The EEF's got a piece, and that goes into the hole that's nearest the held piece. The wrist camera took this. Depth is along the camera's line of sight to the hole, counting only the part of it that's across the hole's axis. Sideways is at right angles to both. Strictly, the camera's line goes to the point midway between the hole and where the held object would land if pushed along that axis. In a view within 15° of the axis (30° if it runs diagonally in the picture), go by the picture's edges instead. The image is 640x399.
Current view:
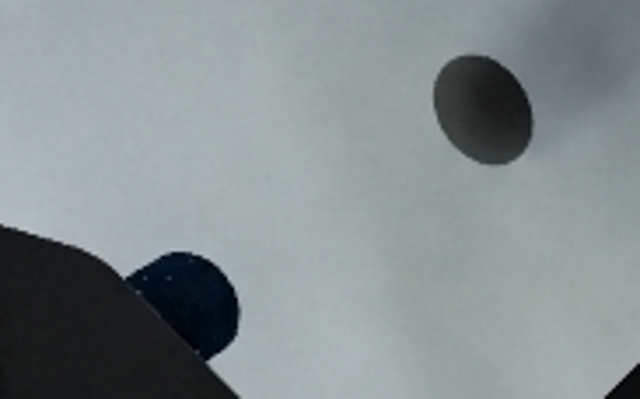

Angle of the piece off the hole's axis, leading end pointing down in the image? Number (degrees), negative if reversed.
0
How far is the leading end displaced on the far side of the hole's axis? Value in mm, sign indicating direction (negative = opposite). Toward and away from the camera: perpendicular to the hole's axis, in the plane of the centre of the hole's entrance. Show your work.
Leading end at (190, 304), hole at (481, 110)
Gap along the axis ≈ 27.7 mm
Pushed straight in, it lands at (405, 163)
Its miss has a component of 93.0 px away from the camera
Scale that way ≈ 9.51 px/mm
Offset = 93.0 / 9.51 = 9.8 mm
=> +9.8
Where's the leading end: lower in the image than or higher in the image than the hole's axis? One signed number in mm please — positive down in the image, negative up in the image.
+0.2
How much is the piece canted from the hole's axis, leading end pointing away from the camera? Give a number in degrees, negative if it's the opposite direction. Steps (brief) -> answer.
Leading end at (190, 304)
10 mm back along its center line: (122, 347)
If it were straight, that would be at (100, 363)
The difference has a component of 22.8 px towards the camera
At about 9.25 px/mm, that's 22.8 / 9.25 = 2.5 mm
Its tail end leans asin(2.5 / 10) = 14° that way, so its leading end points away from the camera
=> +14
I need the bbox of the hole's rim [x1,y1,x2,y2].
[433, 56, 531, 164]
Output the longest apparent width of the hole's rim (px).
116 px
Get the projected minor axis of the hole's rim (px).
88 px
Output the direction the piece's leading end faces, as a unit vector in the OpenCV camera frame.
[0.44, -0.23, 0.87]
